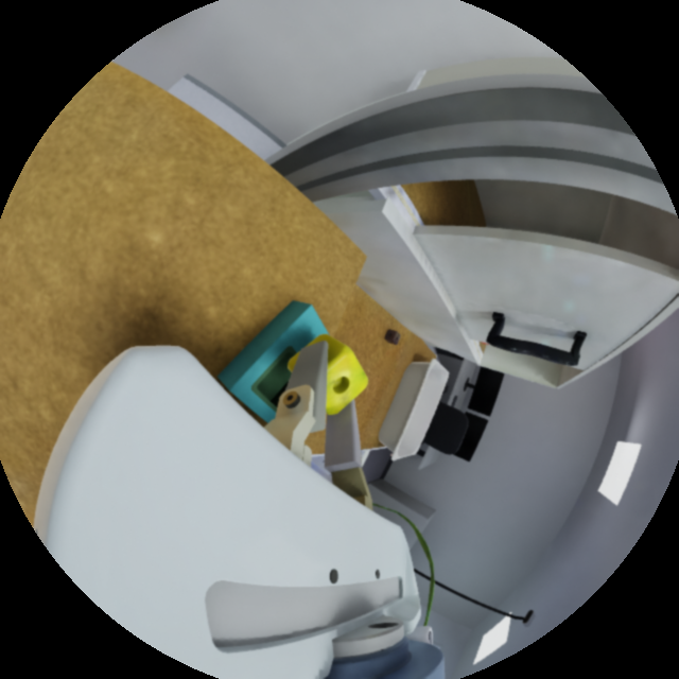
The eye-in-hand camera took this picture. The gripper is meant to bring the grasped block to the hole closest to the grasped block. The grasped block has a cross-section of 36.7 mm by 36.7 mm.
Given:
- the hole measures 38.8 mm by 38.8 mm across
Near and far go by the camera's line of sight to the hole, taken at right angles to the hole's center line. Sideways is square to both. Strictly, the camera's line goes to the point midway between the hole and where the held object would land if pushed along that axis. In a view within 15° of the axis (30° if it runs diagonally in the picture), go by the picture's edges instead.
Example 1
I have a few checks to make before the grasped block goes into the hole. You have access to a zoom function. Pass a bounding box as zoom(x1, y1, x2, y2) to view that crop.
zoom(210, 270, 380, 440)
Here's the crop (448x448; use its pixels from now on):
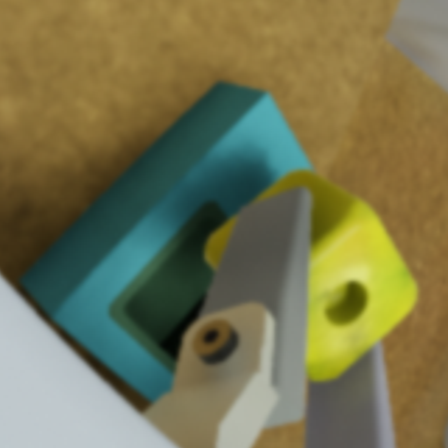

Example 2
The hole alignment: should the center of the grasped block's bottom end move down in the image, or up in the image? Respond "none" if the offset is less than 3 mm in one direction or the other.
Down

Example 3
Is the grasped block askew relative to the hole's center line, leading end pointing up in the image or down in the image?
Up

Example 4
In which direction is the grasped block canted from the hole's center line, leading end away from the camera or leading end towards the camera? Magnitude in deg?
Away, 10°

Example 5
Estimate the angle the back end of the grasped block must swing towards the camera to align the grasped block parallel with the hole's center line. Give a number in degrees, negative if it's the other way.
-10

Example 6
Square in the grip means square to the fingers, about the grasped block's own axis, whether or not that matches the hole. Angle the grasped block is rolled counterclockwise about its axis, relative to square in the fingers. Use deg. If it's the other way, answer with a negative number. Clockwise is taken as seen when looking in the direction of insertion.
2

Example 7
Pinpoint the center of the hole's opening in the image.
(199, 298)

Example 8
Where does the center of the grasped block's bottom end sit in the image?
(279, 246)

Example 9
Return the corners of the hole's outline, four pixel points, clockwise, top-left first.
(209, 212), (268, 288), (191, 376), (119, 309)

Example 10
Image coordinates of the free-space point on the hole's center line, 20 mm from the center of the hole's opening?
(238, 323)

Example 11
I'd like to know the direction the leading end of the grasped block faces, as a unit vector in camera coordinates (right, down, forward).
[-0.52, -0.30, 0.80]

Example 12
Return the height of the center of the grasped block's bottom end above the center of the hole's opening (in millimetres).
21.7 mm

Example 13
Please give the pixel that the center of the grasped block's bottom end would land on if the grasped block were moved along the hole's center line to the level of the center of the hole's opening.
(233, 225)
